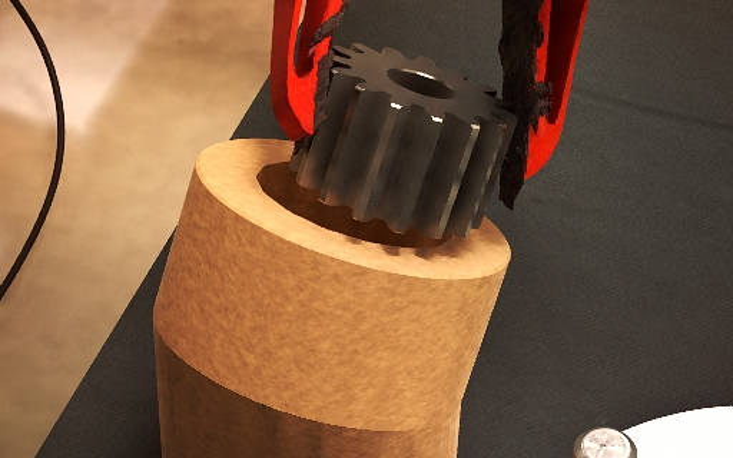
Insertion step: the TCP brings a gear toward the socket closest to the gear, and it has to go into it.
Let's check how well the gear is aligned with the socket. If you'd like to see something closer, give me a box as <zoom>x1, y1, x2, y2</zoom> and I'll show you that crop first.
<zoom>160, 0, 590, 430</zoom>
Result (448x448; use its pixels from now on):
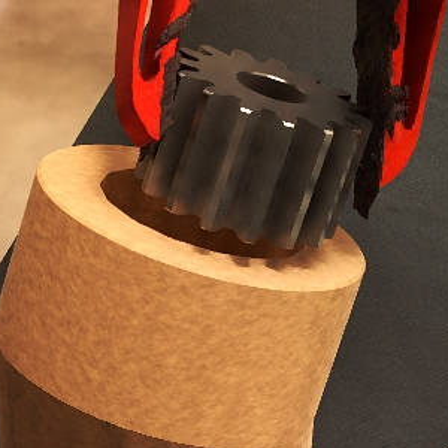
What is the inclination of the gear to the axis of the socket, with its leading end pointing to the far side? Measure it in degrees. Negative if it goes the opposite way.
1.2
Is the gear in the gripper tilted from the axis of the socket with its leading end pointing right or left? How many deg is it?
0.8° left
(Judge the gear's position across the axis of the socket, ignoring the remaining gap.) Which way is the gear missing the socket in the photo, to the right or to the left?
It's missing it to the right.
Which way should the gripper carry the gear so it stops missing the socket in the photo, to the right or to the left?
It should carry it to the left.
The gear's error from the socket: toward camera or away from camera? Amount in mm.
Toward camera, 6.7 mm.
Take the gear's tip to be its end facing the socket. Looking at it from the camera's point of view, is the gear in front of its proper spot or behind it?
front
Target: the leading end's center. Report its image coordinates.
(233, 202)
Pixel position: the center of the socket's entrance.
(203, 212)
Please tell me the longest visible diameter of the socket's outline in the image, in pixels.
213
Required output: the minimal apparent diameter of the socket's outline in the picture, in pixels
66
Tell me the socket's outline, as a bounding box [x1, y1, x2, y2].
[100, 169, 304, 259]
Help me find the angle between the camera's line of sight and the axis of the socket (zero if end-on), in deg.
71.8
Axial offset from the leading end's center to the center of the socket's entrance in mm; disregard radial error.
6.1 mm
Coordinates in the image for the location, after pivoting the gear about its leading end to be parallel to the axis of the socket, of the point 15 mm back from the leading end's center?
(255, 134)
